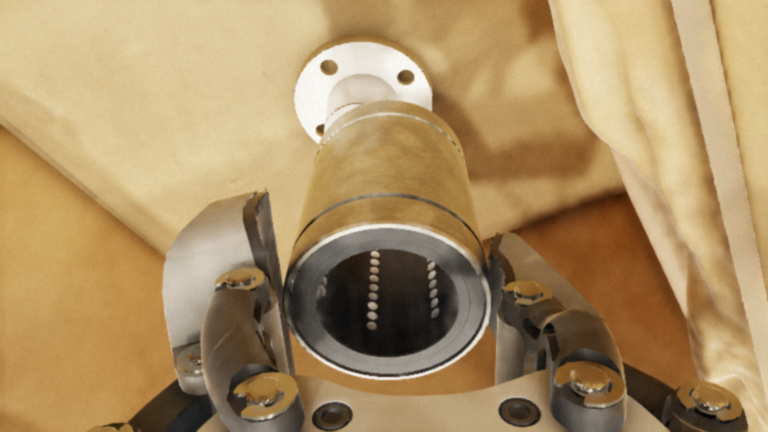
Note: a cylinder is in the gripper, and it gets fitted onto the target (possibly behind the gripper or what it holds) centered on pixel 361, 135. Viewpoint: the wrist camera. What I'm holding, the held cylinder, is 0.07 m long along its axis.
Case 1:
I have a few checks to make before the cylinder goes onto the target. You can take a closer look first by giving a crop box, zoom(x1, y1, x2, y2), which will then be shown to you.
zoom(260, 12, 680, 432)
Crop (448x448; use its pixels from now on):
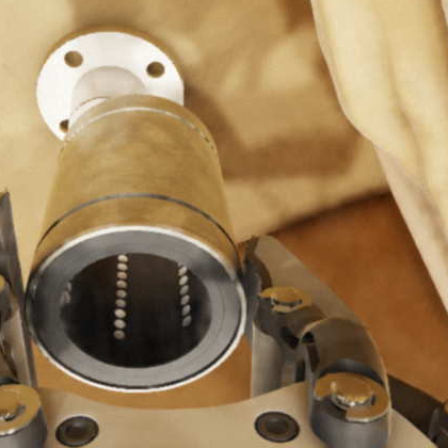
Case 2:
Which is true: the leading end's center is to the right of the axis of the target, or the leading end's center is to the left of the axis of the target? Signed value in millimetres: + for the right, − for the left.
11
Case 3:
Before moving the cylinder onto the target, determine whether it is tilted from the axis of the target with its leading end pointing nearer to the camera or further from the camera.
further
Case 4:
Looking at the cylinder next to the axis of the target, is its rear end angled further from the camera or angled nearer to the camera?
nearer
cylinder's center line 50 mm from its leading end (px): (136, 263)
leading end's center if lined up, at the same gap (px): (105, 173)
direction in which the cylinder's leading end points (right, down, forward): [0.02, -0.55, 0.84]
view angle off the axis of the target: 36.3°
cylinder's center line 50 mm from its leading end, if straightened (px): (137, 289)
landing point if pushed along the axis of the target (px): (138, 127)
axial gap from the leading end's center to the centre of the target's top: 23 mm
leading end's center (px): (138, 168)
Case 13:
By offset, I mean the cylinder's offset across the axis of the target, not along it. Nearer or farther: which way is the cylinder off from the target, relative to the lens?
Nearer
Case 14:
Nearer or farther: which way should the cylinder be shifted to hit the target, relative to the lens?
Farther
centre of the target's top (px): (107, 131)
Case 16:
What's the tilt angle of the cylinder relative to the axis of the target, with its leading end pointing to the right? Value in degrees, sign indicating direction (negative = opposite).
0.7
